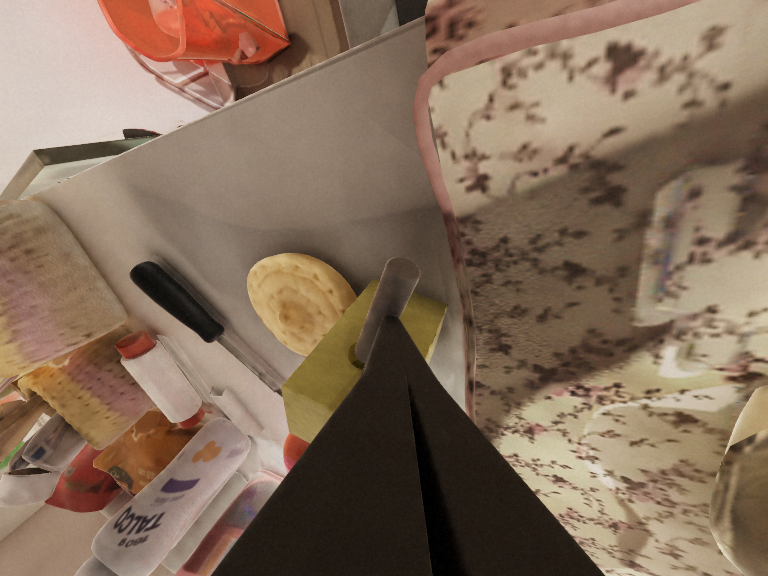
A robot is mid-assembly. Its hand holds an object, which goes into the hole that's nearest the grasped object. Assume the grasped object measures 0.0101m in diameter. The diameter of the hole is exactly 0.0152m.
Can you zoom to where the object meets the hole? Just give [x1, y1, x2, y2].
[270, 210, 430, 370]
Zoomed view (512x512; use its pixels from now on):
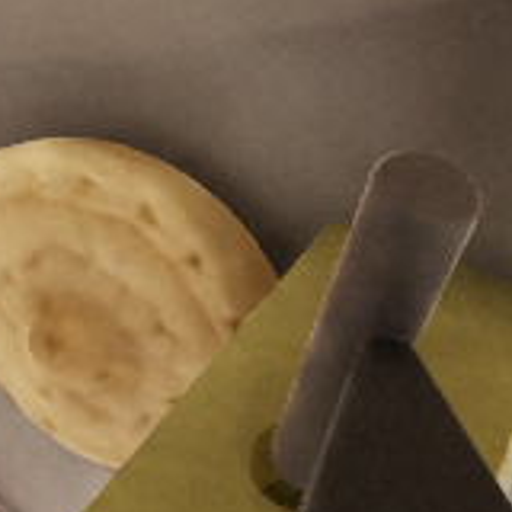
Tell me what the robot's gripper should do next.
Tilt the object's rear end 10° left and 7° to the far side, pivoting on its leading end. Then push it straight in.
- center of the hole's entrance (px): (311, 461)
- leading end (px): (310, 461)
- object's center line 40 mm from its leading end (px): (413, 222)
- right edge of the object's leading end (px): (351, 469)
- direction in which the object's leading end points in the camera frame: [-0.27, 0.69, 0.67]
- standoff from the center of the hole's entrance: 2.0 mm
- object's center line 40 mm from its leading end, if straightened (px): (338, 176)
